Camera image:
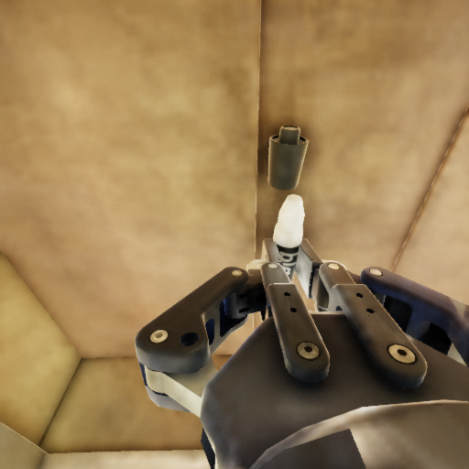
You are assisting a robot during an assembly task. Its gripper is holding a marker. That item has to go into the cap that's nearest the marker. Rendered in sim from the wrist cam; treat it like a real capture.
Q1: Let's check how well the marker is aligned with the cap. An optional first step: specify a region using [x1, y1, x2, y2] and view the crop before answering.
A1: [260, 130, 380, 250]
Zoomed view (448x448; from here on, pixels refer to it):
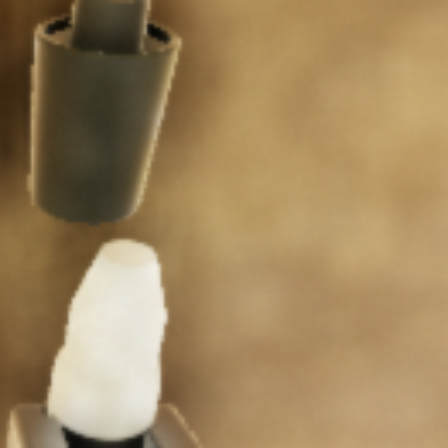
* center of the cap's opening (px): [84, 198]
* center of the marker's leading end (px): [128, 253]
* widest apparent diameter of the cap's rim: 105 px
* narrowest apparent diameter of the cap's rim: 45 px
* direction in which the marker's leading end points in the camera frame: [0.02, -0.80, -0.61]
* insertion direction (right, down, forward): [0.02, -0.80, -0.60]
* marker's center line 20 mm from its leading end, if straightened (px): [108, 364]
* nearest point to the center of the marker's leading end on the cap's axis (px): [76, 254]
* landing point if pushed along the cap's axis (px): [138, 197]
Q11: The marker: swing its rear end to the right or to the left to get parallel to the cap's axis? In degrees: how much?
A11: 0°
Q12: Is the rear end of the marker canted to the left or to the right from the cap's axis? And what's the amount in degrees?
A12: 0°
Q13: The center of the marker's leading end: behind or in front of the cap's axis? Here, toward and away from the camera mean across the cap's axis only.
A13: behind
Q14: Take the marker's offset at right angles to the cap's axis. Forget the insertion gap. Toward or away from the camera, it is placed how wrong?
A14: Too far away from the camera
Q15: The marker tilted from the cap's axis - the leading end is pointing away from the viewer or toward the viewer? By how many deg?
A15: 0°
